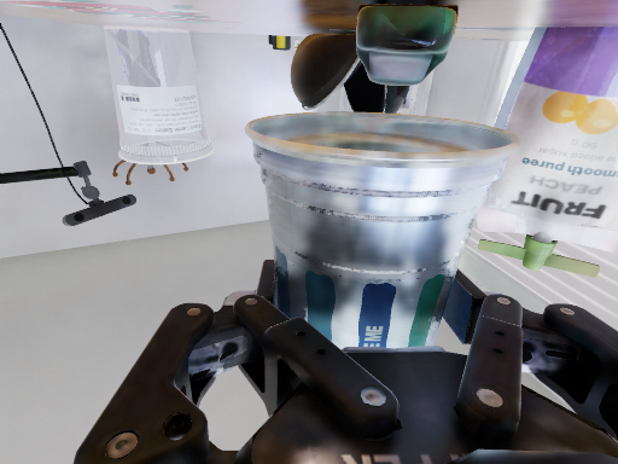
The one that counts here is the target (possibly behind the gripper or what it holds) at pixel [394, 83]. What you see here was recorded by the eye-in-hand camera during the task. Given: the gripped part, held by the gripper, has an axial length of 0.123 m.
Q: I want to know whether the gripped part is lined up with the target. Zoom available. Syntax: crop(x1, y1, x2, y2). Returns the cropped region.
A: crop(170, 0, 550, 380)
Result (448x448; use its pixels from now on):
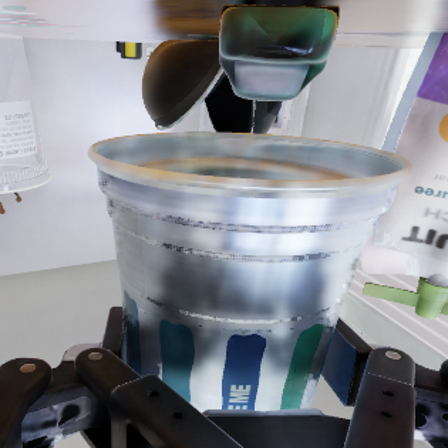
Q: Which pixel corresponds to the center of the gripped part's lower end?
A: (241, 147)
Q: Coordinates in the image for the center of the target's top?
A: (264, 99)
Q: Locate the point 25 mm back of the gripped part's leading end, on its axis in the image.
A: (233, 223)
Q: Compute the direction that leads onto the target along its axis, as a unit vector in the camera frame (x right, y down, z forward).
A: [0.03, -0.87, -0.49]
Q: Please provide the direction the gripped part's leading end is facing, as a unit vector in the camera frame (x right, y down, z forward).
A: [0.03, -0.90, -0.43]
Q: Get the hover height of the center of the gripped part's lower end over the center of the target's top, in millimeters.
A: 14.5
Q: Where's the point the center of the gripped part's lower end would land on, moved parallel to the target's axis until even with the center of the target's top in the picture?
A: (247, 97)
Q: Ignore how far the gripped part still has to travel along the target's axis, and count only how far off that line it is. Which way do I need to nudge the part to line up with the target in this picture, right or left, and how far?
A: Right, 5.0 mm
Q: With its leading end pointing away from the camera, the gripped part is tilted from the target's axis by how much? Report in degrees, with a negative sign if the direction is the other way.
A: +3.5
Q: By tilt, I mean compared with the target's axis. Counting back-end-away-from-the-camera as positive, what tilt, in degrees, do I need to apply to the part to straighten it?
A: 3.5 degrees
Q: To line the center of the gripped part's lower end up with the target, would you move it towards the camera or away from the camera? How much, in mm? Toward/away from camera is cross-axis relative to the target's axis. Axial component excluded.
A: Unclear from this view: probably between 8.0 mm towards and 11.0 mm away. I'd look again from closer, or from another side.
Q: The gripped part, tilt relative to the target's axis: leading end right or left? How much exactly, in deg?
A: 1.2° left
